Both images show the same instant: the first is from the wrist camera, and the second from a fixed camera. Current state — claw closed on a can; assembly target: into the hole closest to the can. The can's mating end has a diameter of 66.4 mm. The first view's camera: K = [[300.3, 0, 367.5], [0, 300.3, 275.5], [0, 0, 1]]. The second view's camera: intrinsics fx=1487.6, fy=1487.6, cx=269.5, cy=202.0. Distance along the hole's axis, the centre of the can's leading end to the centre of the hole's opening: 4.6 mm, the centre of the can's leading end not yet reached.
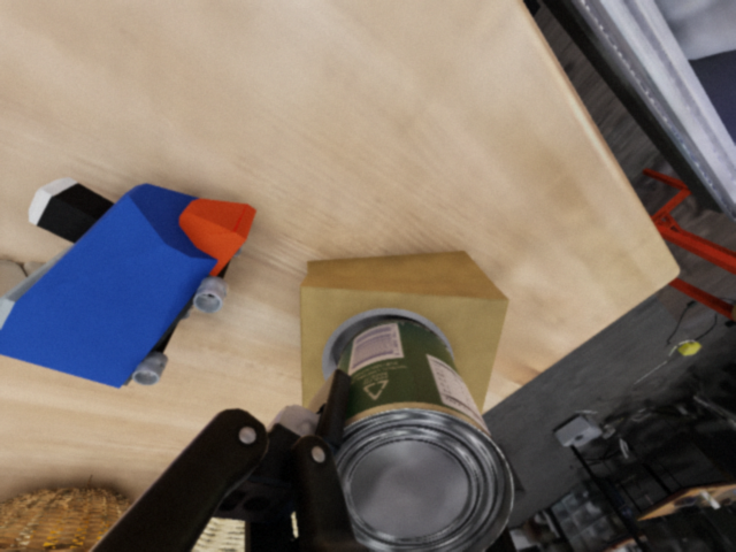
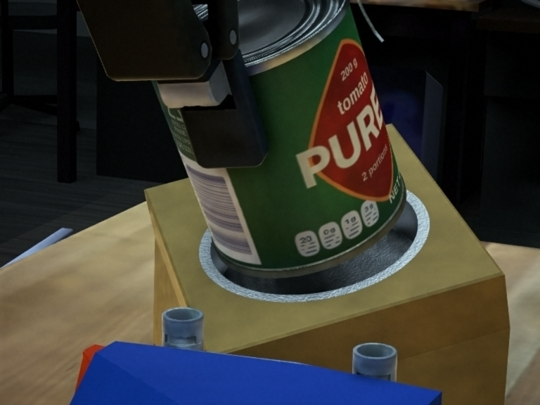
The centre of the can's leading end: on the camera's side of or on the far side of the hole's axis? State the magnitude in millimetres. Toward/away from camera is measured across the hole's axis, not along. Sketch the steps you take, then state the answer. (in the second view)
The second view: leading end at [309, 215], hole at [313, 234]
The first view: leading end at [395, 373], hole at [387, 367]
Let g be the gap along the axis, d the offset away from the second view's camera, and s the offset to the right in the second view
s ≈ -0.3 mm
In the second view it looks 6.3 mm out along the axis: 0.85 g + 0.53 d = 6.3
In the first view it looks 4.3 mm across the axis (right is positive): 0.96 d - 0.29 s = 4.3
Solving: g = 4.7 mm, d = 4.4 mm
So: 4.4 mm to the far side
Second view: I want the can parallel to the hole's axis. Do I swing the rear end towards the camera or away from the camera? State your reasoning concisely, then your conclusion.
If it were straight, the can would be seen about 59° from end-on
It's seen about 58° from end-on
Its rear end leans 59 - 58 = 1° towards the camera, so its leading end points away from the camera
So: away
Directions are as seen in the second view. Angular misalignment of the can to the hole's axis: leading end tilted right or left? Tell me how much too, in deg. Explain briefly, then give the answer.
Leading end at [309, 215]
50 mm back along its center line: [265, 88]
If it were straight, that would be at [285, 81]
The difference has a component of 20.6 px left
At about 3.19 px/mm, that's 20.6 / 3.19 = 6.5 mm
Its rear end leans asin(6.5 / 50) = 7° that way, so its leading end points right
So: 7° right
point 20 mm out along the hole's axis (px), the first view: [388, 391]
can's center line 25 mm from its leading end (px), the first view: [398, 401]
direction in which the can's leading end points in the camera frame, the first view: [0.03, -0.22, 0.98]
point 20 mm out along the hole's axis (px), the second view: [304, 182]
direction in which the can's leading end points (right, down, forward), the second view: [0.29, 0.80, 0.52]
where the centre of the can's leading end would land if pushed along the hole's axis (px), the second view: [311, 227]
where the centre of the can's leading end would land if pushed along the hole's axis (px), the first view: [394, 368]
